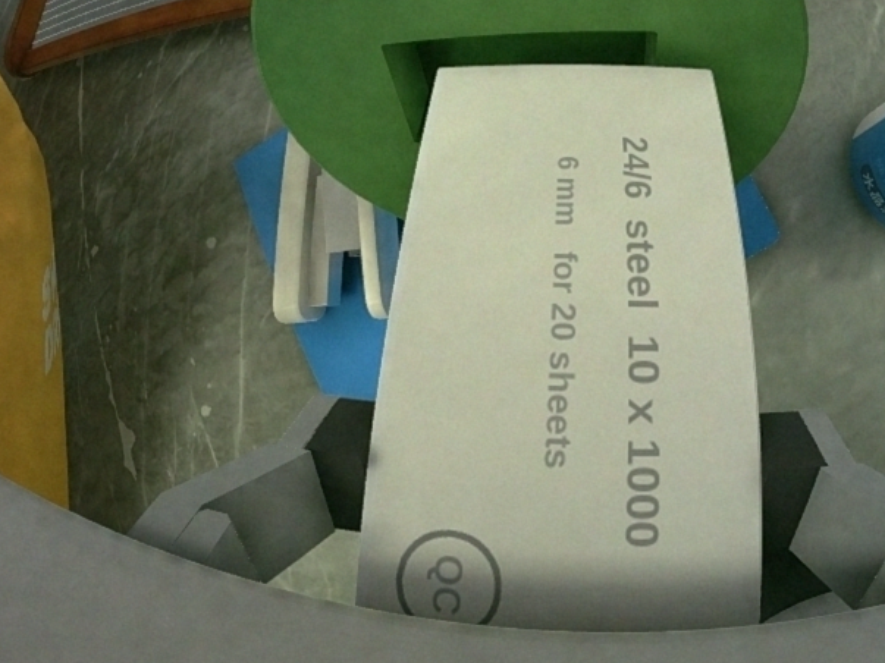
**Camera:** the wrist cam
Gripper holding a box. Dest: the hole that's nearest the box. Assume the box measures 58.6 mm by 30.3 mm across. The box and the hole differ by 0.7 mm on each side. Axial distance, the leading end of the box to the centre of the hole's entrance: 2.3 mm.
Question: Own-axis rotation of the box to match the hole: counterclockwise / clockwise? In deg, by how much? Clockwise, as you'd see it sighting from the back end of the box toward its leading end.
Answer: counterclockwise, 2°
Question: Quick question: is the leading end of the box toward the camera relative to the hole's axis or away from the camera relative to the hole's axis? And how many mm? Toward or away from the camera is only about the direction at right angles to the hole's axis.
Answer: away, 3.3 mm
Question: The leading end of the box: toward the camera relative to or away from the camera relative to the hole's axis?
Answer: away
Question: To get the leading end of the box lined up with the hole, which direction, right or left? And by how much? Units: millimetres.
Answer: left, 12.5 mm
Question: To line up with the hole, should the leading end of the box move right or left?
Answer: left
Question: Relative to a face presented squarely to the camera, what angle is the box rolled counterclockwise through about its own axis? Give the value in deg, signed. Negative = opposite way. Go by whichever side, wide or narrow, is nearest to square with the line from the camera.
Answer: 1
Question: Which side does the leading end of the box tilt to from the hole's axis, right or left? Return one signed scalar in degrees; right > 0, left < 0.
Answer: -1
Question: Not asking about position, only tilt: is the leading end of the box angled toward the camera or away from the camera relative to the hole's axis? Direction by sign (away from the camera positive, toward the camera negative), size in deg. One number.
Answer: -6
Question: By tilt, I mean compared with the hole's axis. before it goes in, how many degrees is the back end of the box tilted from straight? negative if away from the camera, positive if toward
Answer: -6°
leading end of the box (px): [575, 111]
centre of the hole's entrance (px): [522, 90]
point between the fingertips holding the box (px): [566, 438]
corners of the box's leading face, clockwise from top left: [437, 66], [712, 68], [689, 154], [461, 151]
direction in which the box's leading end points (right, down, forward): [0.06, -0.90, 0.44]
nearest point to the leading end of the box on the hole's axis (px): [521, 96]
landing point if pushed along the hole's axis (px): [575, 104]
